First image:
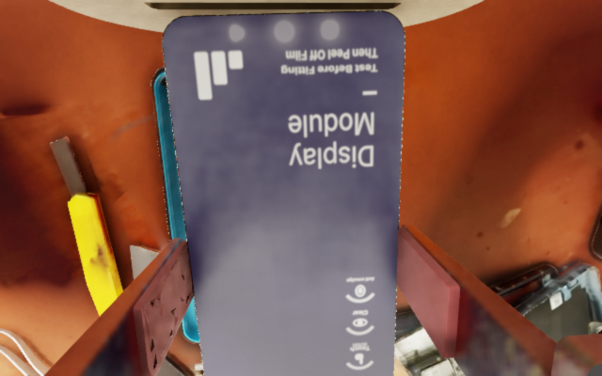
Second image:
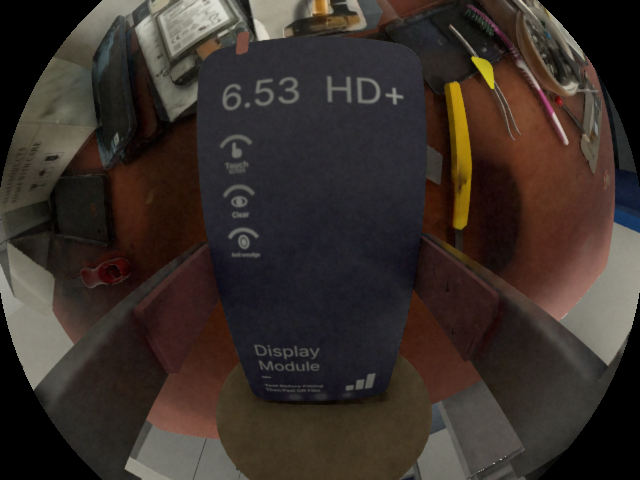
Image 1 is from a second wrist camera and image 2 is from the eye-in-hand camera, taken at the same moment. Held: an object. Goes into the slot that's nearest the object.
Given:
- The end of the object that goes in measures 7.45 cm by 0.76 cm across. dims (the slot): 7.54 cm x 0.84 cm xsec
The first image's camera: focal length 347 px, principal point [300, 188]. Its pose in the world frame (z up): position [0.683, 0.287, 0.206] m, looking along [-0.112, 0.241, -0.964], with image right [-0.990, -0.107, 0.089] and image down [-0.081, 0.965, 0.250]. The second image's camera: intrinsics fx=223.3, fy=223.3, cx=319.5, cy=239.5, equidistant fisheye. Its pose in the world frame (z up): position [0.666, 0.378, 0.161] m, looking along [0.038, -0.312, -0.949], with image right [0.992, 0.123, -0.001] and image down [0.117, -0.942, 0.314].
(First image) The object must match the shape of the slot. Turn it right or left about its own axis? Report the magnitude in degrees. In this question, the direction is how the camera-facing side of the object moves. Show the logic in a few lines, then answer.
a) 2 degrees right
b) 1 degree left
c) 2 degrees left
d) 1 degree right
Across its leading end, its midline runs from [174, 17] to [391, 12]
Matched to the slot, that would run from [173, 16] to [389, 13]
So it's rolled about 2° left
Answer: a
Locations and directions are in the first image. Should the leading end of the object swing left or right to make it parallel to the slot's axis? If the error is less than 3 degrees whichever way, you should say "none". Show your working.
Leading end at [284, 14]
50 mm back along its center line: [291, 173]
If it were straight, that would be at [289, 173]
The difference has a component of 2.3 px right
At about 2.91 px/mm, that's 2.3 / 2.91 = 0.8 mm
Its rear end leans asin(0.8 / 50) = 1° that way, so its leading end points left
Answer: none
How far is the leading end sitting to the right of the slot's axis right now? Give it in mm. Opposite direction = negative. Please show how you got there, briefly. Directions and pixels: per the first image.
Leading end at [284, 14], slot at [276, 6]
Gap along the axis ≈ 2.2 mm
Pushed straight in, it lands at [284, 7]
Its miss has a component of 7.9 px right
Scale that way ≈ 3.28 px/mm
Offset = 7.9 / 3.28 = 2.4 mm
Answer: 2.4
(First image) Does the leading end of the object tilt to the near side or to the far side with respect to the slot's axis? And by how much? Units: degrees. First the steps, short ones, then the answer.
If it were straight, the object would be seen about 78° from end-on
It's seen about 78° from end-on
Its rear end leans 78 - 78 = 0°
Answer: 0 degrees
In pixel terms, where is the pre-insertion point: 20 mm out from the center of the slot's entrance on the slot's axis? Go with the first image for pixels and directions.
[278, 75]
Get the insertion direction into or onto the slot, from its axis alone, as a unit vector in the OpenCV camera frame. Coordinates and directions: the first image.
[-0.02, -0.97, -0.25]
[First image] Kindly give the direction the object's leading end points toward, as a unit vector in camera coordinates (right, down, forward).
[-0.04, -0.97, -0.25]
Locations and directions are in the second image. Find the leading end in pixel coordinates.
[320, 396]
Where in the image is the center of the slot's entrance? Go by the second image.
[324, 399]
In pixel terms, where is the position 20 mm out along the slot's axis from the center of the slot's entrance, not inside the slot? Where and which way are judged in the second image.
[324, 380]
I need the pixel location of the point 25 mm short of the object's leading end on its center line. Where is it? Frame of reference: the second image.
[319, 371]
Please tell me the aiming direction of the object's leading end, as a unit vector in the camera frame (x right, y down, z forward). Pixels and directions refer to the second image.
[0.02, 0.95, 0.32]
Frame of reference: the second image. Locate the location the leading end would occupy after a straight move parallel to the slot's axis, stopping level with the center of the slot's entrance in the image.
[320, 398]
